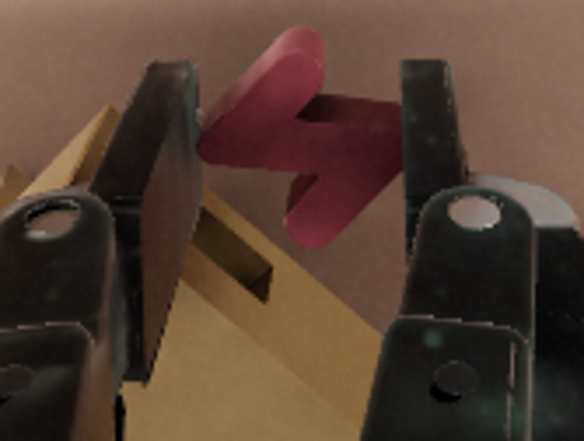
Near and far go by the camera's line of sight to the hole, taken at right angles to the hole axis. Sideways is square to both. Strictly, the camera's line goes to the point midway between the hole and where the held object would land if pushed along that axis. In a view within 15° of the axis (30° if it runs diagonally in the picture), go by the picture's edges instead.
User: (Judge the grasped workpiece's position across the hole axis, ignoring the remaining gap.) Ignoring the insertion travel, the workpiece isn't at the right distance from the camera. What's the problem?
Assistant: It's too close to the camera.
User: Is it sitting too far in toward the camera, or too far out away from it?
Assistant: Too far in toward the camera
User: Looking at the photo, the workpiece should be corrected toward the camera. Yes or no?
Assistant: No
